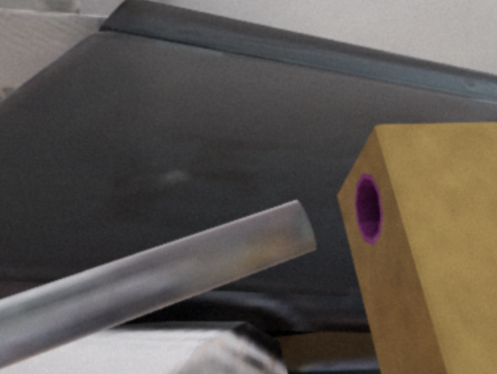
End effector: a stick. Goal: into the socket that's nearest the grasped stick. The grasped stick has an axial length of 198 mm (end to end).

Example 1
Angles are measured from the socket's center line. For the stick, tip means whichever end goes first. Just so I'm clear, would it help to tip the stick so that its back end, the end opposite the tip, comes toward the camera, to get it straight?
Yes

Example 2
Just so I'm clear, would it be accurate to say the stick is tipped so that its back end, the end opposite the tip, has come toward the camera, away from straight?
No

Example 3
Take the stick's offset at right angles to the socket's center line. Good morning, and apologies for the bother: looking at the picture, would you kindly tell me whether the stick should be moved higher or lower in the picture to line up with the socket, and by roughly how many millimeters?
Higher, by 1.2 mm

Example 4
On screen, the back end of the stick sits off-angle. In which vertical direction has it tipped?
Down

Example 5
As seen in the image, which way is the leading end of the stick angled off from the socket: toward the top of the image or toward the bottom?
top

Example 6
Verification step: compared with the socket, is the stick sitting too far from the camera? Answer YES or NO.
YES

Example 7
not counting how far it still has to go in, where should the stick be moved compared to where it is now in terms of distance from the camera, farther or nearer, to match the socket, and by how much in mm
nearer, 5.1 mm
